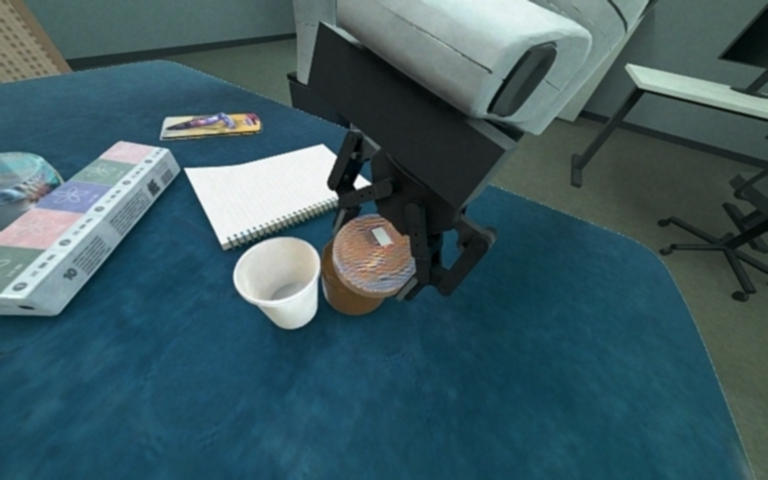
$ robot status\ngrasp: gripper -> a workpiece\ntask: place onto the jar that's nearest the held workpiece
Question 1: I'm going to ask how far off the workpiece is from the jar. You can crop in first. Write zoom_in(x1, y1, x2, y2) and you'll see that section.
zoom_in(270, 180, 450, 360)
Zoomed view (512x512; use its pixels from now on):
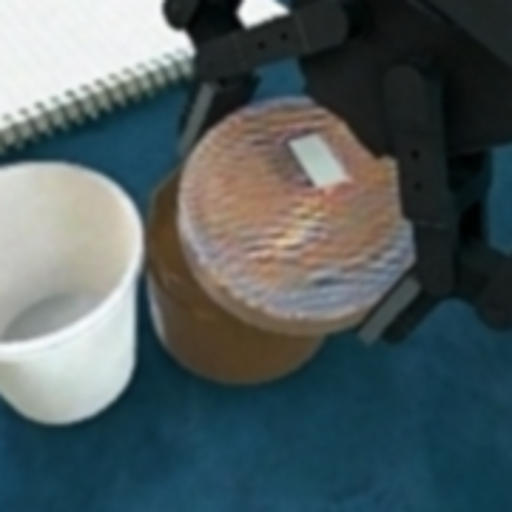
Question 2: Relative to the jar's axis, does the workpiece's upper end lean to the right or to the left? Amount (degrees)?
3° right
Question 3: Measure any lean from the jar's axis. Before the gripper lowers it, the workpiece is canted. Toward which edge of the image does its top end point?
Right
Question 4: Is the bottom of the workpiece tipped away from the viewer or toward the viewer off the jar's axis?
Away
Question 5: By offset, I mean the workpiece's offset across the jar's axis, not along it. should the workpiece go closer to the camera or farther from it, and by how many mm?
farther from the camera, 13 mm
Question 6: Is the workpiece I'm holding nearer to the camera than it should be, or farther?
It's nearer than it should be.
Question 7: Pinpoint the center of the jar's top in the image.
[248, 218]
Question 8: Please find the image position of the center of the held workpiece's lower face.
[300, 218]
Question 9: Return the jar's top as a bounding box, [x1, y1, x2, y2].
[147, 146, 345, 303]
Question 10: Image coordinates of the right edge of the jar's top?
[348, 226]
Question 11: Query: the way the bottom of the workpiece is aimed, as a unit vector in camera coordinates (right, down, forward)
[-0.16, 0.49, 0.86]
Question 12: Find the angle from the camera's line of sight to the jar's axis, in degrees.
38
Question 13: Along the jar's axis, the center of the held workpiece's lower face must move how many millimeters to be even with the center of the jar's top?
19 mm
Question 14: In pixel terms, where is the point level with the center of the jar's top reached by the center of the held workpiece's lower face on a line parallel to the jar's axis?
[295, 249]
